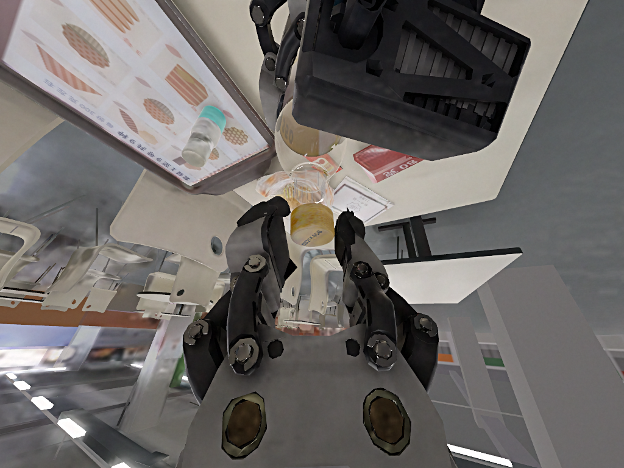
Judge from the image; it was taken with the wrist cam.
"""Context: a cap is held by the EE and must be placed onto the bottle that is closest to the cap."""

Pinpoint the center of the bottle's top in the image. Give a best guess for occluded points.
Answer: (309, 195)
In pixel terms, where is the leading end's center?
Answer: (311, 216)
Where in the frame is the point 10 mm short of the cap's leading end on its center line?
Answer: (312, 228)
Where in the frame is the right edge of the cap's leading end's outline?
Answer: (333, 216)
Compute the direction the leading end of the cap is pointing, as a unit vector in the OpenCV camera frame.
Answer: [-0.03, -0.87, 0.49]
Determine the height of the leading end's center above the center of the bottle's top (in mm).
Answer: 16.0
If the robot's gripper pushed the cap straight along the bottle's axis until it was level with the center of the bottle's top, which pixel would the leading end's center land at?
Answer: (312, 197)
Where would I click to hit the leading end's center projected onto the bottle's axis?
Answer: (308, 213)
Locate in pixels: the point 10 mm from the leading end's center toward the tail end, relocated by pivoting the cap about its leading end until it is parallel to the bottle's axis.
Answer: (311, 228)
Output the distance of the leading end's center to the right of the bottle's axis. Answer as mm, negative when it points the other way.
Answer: 2.6
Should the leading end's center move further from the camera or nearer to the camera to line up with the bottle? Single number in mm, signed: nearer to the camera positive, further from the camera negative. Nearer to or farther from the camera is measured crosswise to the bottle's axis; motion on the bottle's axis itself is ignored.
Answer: 2.9
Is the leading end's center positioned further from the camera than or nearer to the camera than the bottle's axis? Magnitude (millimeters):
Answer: 2.9 mm further
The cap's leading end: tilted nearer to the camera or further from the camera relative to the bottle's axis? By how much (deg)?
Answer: 1 degree further
